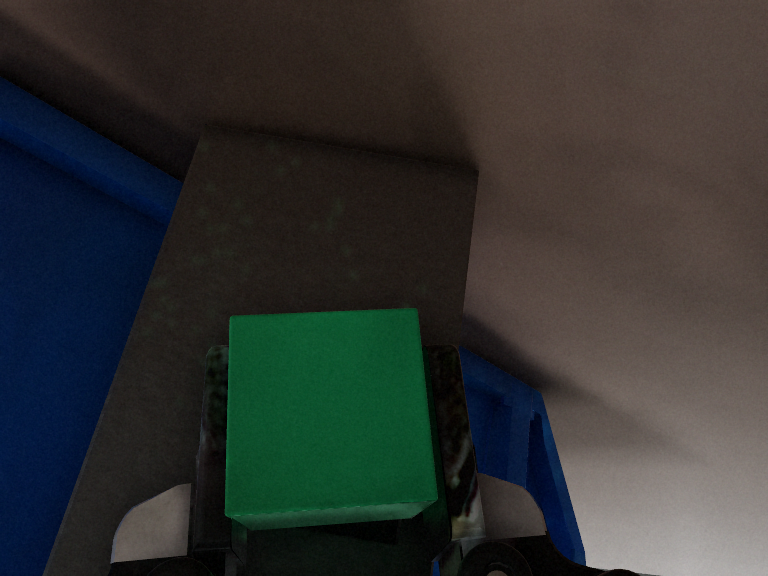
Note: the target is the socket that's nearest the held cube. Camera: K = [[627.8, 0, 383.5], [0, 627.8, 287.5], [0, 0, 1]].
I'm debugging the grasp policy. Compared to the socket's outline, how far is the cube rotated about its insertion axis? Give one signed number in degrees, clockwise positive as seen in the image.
-14°
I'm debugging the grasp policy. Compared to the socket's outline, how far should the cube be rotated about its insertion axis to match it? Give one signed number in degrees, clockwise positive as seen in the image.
14°
